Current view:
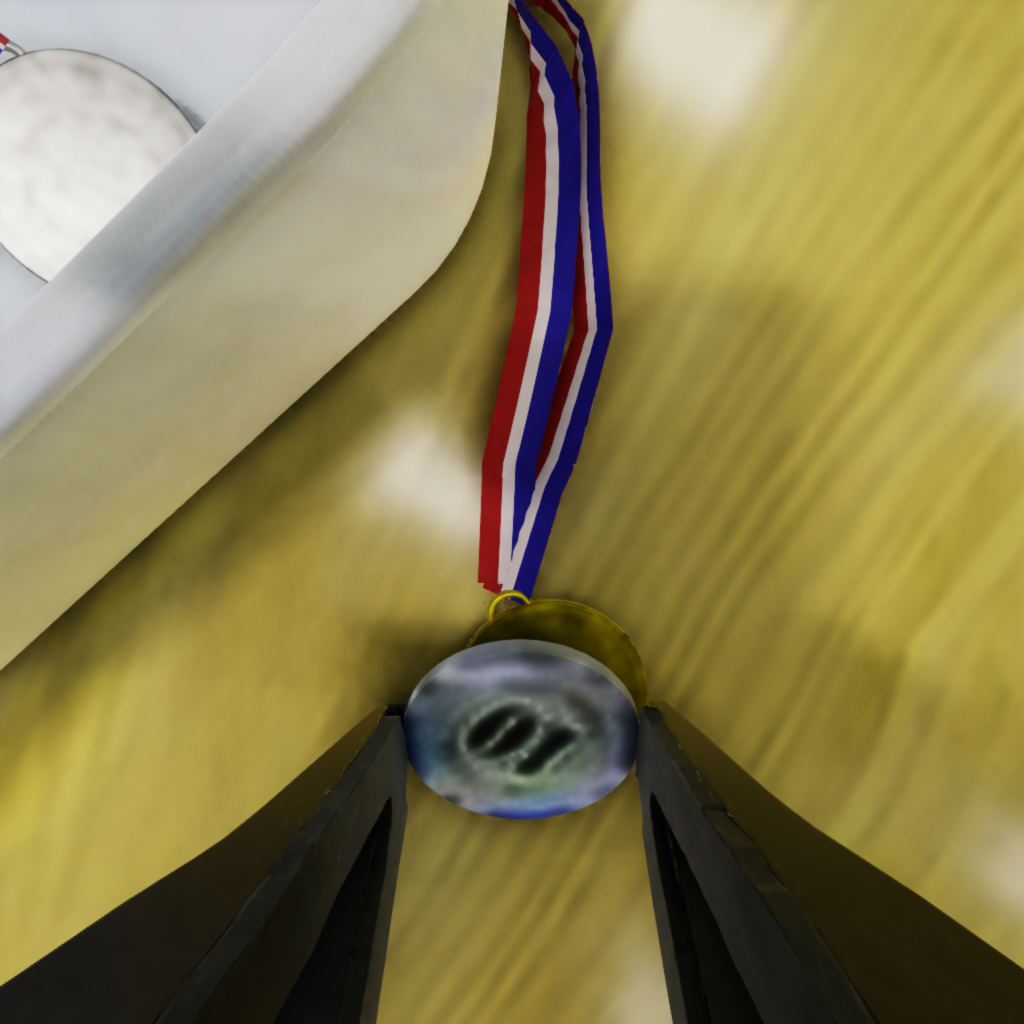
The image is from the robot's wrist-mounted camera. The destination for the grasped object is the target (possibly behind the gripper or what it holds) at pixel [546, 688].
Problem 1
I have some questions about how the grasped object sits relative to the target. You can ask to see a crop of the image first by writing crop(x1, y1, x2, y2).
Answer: crop(290, 480, 720, 910)
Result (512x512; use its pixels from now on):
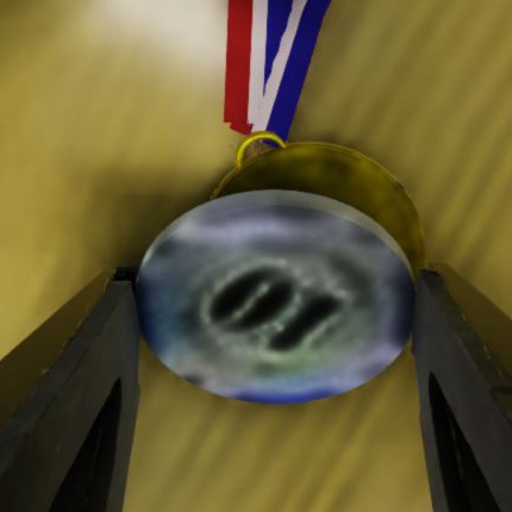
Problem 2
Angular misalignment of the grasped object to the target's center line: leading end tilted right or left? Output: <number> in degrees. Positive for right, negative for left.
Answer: -1
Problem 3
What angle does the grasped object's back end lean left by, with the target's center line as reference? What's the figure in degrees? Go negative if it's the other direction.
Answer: -1
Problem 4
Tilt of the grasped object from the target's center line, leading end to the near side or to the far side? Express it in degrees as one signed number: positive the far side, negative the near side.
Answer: -21
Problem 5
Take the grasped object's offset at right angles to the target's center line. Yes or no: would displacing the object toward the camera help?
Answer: Yes
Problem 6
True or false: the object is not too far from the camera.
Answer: False
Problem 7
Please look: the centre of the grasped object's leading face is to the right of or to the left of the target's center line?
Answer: left
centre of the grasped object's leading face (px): (275, 296)
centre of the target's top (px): (305, 248)
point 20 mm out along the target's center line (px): (309, 316)
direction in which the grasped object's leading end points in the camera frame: [0.02, -0.45, 0.89]
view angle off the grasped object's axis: 49°
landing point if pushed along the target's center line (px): (276, 268)
